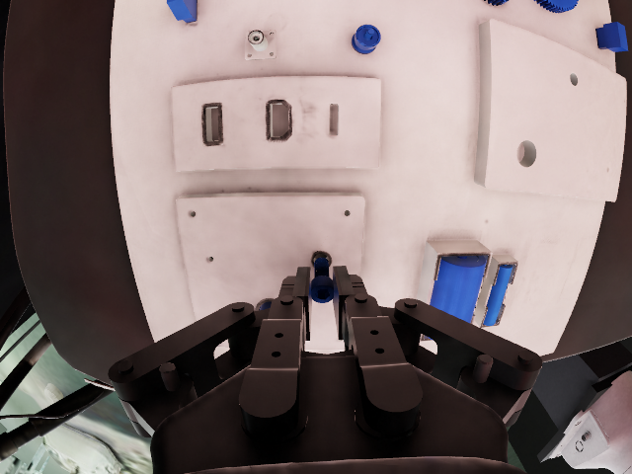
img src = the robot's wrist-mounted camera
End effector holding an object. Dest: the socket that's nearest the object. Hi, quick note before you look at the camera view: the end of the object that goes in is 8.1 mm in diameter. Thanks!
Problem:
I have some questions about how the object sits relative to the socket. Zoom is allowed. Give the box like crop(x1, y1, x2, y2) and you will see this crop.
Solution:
crop(270, 210, 370, 310)
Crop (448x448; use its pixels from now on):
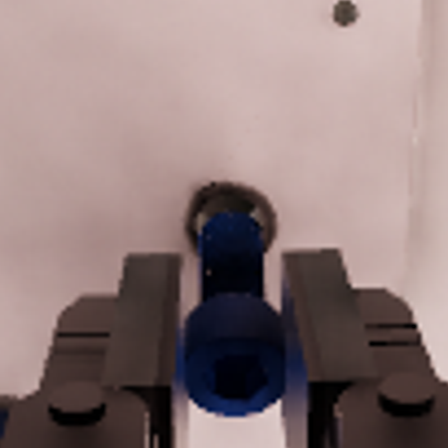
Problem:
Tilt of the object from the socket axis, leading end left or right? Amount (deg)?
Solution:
Right, 1°
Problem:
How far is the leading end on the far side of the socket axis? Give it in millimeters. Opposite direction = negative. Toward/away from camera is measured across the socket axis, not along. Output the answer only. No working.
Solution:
-0.3
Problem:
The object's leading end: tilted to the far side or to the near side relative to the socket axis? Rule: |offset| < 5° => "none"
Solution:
Near side
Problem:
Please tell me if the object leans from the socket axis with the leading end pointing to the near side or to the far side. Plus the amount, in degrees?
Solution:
Near side, 10°
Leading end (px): (230, 234)
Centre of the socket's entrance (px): (229, 225)
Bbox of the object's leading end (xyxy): [199, 208, 261, 259]
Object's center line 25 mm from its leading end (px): (234, 361)
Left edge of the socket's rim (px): (196, 227)
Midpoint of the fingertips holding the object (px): (235, 353)
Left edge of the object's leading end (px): (199, 236)
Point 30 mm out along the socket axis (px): (237, 338)
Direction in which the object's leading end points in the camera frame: [-0.01, -0.51, 0.86]
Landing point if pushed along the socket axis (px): (229, 222)
